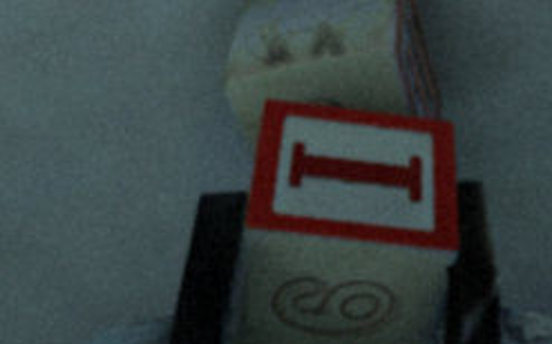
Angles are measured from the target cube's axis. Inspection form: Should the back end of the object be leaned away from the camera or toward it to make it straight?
The back end should be leaned 5.1° toward the camera.
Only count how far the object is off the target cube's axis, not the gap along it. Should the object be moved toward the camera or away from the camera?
toward the camera
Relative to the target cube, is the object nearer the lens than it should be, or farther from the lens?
Farther
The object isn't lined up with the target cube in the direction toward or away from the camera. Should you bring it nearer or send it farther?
Nearer
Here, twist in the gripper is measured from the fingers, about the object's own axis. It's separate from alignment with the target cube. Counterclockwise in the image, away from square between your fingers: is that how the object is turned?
No
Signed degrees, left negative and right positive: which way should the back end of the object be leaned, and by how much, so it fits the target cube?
-3.5°
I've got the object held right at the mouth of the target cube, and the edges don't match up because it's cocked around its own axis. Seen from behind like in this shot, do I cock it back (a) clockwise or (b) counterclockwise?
b
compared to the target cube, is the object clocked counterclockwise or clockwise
clockwise
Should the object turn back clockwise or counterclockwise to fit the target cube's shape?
counterclockwise
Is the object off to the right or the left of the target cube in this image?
The right
